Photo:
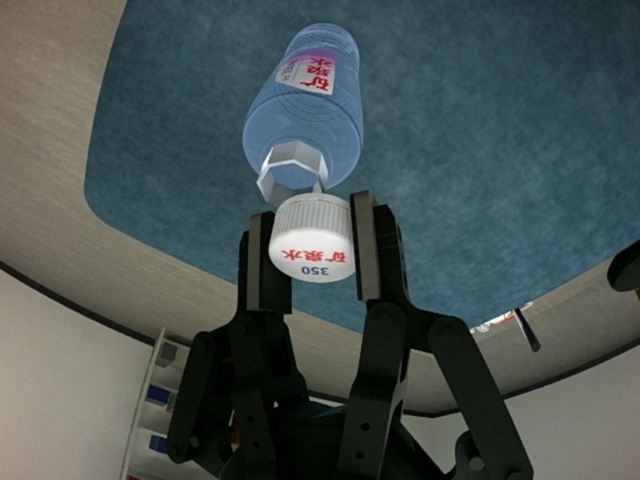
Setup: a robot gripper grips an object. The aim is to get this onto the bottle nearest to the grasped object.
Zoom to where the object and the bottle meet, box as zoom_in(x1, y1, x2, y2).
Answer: zoom_in(190, 120, 410, 340)
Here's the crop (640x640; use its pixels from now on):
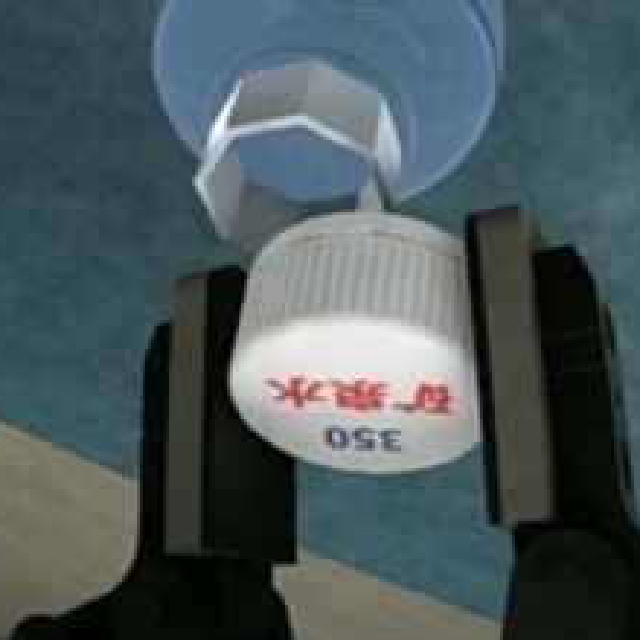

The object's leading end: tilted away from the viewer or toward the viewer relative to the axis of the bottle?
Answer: Toward

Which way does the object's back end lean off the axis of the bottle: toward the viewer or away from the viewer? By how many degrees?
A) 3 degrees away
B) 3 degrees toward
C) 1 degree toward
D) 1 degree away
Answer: A

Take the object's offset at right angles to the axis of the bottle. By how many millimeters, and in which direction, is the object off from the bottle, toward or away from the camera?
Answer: 4.3 mm away from the camera

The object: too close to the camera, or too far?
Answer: Too far

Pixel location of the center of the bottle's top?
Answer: (293, 196)

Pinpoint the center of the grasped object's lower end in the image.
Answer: (374, 301)

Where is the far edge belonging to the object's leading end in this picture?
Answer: (357, 373)

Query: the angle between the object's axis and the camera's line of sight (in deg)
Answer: 50 degrees

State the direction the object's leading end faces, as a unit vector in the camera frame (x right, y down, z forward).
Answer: [0.10, -0.79, 0.60]

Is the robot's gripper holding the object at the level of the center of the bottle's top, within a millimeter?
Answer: No

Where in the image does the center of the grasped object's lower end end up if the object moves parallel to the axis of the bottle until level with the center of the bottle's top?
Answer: (382, 235)

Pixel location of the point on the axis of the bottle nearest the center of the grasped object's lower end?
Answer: (278, 261)
